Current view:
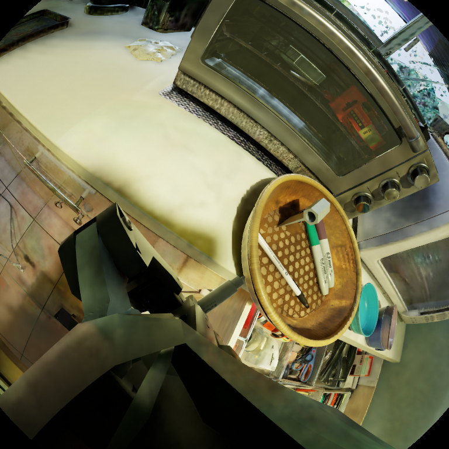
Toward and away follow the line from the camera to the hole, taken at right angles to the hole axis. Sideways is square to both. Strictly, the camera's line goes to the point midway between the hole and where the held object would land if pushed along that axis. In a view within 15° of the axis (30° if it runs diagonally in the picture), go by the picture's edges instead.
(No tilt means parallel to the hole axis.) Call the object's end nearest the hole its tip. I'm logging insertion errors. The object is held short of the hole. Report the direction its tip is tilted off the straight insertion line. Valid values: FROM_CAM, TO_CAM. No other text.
TO_CAM
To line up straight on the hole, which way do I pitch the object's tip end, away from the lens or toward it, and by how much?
Away from the lens, 8°
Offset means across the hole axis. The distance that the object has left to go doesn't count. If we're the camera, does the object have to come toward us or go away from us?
away from us
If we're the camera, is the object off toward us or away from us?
toward us
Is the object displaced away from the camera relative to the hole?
No
